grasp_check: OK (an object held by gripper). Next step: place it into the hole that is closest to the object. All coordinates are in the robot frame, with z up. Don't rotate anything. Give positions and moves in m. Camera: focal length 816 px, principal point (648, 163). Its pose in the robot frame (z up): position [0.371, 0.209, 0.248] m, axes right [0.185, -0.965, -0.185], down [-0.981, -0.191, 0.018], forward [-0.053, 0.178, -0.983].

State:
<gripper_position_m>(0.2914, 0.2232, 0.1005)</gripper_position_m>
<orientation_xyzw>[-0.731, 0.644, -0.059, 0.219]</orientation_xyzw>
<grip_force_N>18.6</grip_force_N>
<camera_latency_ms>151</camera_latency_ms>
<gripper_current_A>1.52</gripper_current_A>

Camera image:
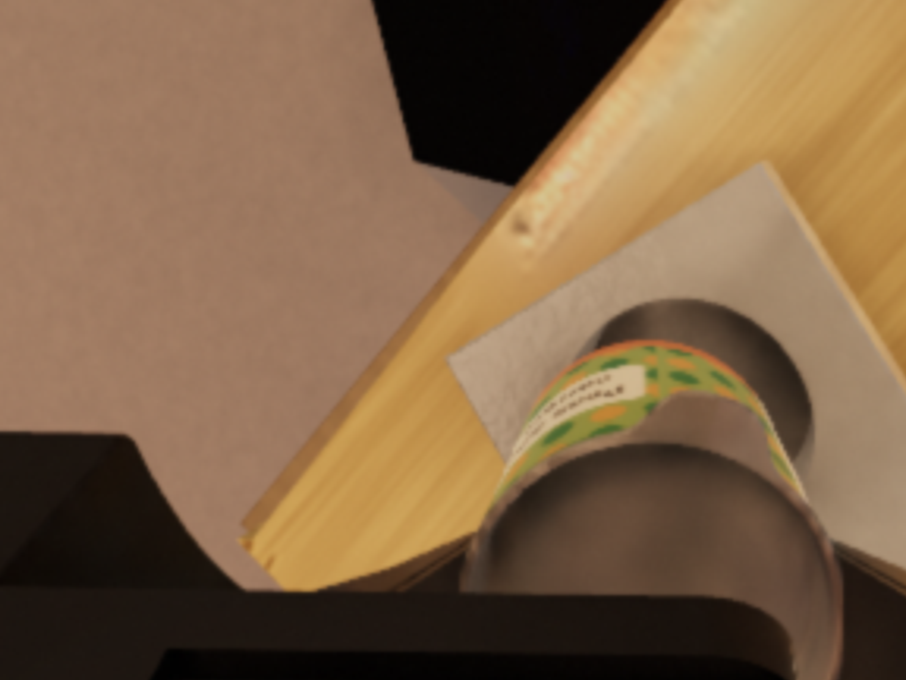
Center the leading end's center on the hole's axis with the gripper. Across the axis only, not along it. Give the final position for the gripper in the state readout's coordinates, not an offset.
(0.2974, 0.2182, 0.1005)
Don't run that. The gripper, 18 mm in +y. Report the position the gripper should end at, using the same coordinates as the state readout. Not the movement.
(0.2914, 0.2412, 0.1005)
